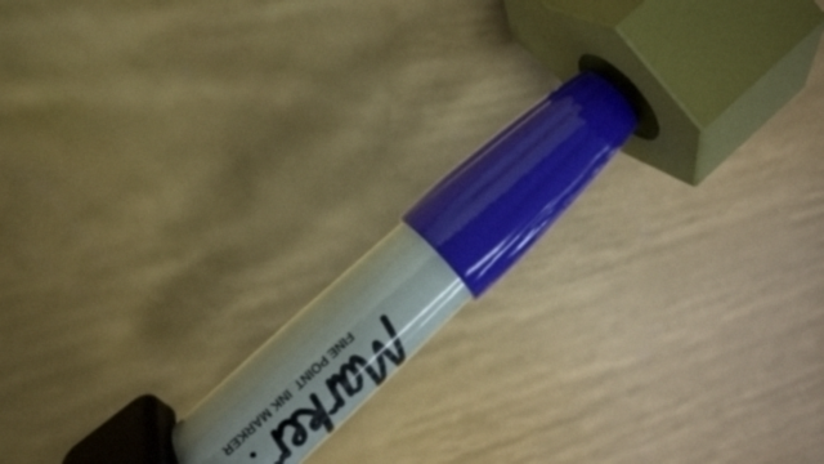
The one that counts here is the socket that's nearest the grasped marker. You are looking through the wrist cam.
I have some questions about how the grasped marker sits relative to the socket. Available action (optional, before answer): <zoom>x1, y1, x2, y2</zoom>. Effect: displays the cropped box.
<zoom>330, 0, 730, 400</zoom>
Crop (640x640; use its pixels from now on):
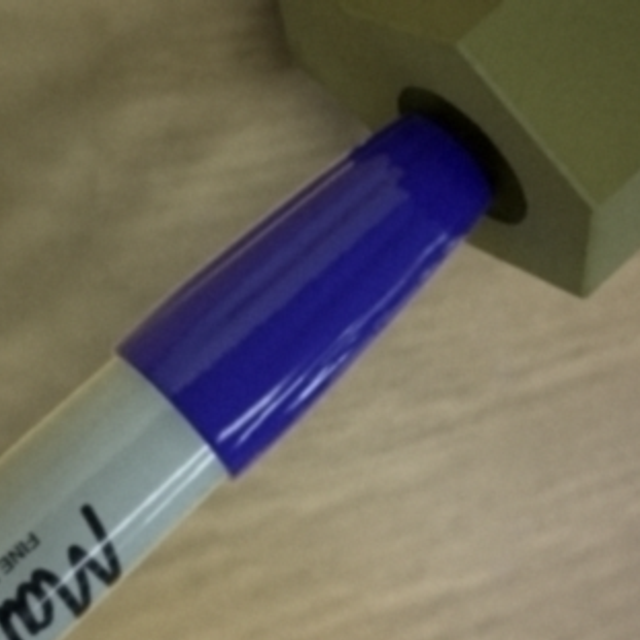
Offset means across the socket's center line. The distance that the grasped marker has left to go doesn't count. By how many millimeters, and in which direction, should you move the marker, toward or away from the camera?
3.3 mm toward the camera
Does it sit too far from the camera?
Yes.
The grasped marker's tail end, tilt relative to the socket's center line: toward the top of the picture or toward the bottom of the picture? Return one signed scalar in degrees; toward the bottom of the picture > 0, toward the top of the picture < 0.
+1
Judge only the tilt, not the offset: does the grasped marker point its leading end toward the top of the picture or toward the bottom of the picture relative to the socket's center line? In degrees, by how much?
1° up
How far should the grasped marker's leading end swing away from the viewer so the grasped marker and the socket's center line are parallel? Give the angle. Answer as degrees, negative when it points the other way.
-1
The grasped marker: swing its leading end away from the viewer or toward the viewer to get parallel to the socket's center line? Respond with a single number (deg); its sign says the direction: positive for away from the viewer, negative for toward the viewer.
-1
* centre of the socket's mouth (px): (460, 156)
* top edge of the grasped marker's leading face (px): (399, 115)
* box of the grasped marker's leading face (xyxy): [396, 111, 493, 212]
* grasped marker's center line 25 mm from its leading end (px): (292, 303)
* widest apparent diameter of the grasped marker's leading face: 131 px
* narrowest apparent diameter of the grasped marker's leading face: 48 px
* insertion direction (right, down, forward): [0.74, -0.66, 0.08]
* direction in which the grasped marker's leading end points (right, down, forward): [0.73, -0.67, 0.10]
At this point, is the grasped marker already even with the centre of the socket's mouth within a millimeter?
yes
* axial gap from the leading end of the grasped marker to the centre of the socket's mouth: 0.8 mm
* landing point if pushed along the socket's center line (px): (449, 158)
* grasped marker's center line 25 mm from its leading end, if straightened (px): (289, 302)
